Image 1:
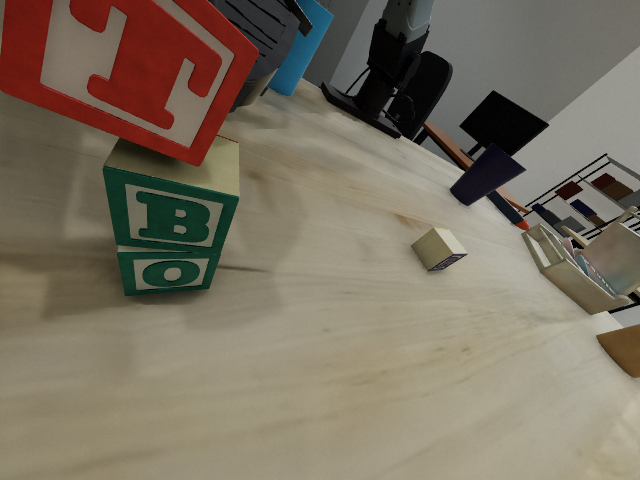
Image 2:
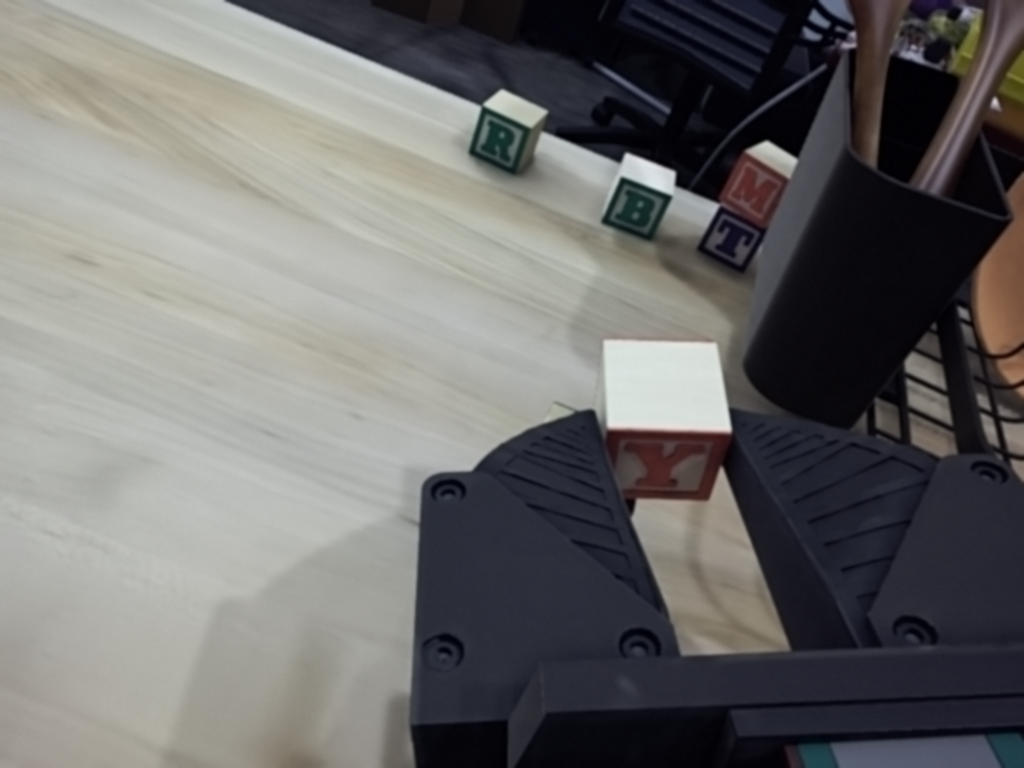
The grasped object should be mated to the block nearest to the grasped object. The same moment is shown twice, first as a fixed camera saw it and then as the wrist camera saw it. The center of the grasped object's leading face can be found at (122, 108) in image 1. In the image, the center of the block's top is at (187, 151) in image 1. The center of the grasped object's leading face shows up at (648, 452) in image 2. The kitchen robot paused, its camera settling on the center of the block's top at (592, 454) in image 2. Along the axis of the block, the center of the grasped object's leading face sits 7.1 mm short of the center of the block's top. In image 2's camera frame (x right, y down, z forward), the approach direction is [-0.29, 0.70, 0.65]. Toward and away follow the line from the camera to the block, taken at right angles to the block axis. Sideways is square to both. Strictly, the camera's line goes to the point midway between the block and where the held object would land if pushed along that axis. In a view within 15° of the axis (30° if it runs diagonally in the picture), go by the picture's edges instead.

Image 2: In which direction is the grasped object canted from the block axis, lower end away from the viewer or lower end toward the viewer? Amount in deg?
Away, 13.8°
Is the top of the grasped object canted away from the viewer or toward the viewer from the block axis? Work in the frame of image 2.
Toward
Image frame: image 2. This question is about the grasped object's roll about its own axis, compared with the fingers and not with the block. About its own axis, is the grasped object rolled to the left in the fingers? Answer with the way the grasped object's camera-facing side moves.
Yes
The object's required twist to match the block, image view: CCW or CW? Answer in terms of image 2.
CW
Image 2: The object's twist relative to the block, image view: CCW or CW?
CCW
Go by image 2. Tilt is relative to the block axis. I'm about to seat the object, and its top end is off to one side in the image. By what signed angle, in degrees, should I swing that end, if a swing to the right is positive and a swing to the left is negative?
11.6°
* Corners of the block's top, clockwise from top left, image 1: (136, 105), (239, 141), (240, 198), (100, 166)
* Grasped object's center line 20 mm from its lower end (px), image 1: (152, 18)
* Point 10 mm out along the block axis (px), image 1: (191, 118)
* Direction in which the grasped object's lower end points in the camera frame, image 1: [-0.63, 0.68, 0.37]
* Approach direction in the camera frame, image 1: [-0.48, 0.60, 0.64]
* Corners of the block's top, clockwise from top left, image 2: (553, 400), (647, 437), (635, 513), (531, 472)
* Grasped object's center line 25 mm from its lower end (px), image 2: (662, 393)
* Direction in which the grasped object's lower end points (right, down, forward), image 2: [0.00, 0.65, 0.76]
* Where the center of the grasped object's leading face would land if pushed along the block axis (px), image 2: (638, 469)
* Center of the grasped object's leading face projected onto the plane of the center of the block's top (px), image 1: (125, 135)
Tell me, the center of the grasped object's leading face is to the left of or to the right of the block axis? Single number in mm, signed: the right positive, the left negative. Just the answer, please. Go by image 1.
-13.7
